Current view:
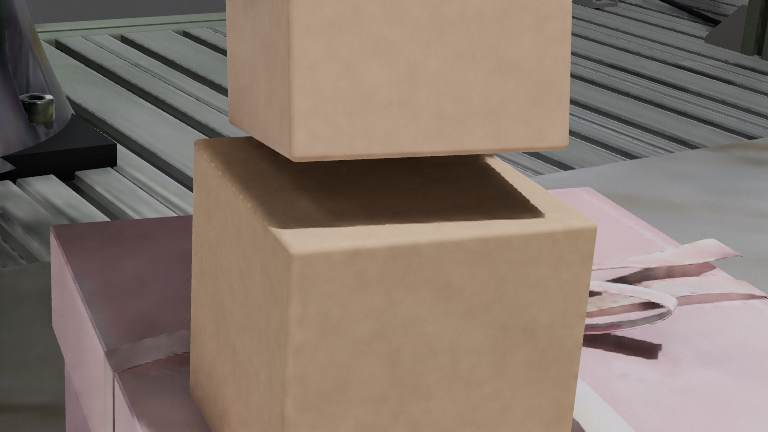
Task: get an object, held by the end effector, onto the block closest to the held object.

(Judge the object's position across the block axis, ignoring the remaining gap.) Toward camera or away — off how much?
0.8 mm away from the camera.
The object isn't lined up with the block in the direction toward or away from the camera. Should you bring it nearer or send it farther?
Nearer
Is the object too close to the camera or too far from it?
Too far
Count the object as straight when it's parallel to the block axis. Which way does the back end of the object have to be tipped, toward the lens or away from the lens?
Toward the lens
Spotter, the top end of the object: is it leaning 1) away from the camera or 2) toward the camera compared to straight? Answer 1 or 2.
1
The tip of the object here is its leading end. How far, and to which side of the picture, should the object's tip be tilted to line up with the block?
4° to the left
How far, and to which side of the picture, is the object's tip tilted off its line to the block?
4° to the right
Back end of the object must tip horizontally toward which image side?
Right
